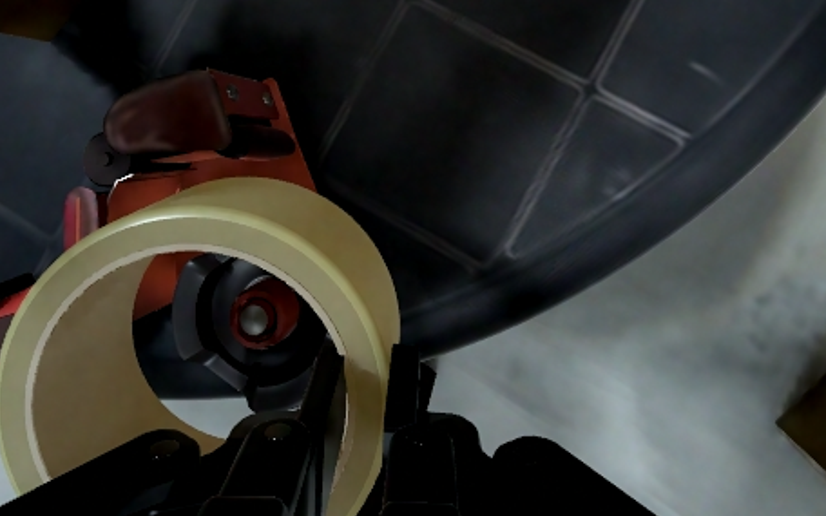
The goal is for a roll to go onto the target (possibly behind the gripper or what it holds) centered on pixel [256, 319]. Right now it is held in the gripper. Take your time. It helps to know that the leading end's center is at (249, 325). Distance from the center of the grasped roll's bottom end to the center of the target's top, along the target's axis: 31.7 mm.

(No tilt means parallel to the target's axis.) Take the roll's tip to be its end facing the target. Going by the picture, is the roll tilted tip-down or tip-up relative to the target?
tip-up
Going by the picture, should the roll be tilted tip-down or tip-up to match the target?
tip-down
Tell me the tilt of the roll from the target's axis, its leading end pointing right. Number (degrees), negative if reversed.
-7
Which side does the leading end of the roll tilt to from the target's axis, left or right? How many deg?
7° left
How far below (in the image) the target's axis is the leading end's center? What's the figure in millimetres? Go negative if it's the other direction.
-8
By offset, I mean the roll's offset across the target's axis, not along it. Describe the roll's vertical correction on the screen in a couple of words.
Move it down
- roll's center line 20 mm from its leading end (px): (229, 353)
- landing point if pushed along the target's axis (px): (284, 300)
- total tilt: 9°
